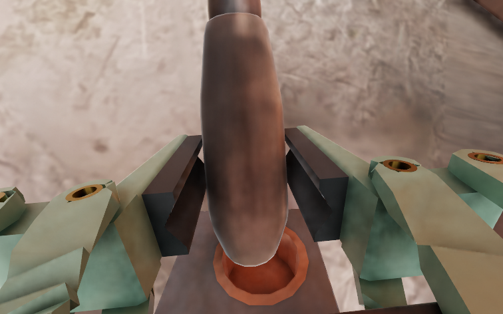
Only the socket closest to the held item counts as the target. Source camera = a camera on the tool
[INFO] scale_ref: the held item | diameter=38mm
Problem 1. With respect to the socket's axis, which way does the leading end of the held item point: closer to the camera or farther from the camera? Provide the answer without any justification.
Closer

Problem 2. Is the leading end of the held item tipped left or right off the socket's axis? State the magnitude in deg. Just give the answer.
0°

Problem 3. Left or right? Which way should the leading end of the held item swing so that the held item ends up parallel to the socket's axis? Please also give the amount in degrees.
0°

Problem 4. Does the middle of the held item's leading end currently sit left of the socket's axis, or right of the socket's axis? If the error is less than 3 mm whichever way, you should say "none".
Left

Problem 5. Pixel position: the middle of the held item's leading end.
(251, 247)

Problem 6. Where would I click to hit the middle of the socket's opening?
(260, 253)

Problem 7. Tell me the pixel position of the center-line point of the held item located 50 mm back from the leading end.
(245, 158)

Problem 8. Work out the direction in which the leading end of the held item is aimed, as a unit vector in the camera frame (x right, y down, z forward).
[0.06, 0.94, 0.33]

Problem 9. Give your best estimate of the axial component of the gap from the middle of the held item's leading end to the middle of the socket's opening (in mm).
6.1 mm

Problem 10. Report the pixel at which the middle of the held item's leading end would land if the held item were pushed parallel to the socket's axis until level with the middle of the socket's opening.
(252, 254)

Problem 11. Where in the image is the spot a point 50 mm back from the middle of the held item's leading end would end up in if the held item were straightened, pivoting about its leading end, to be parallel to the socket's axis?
(245, 165)
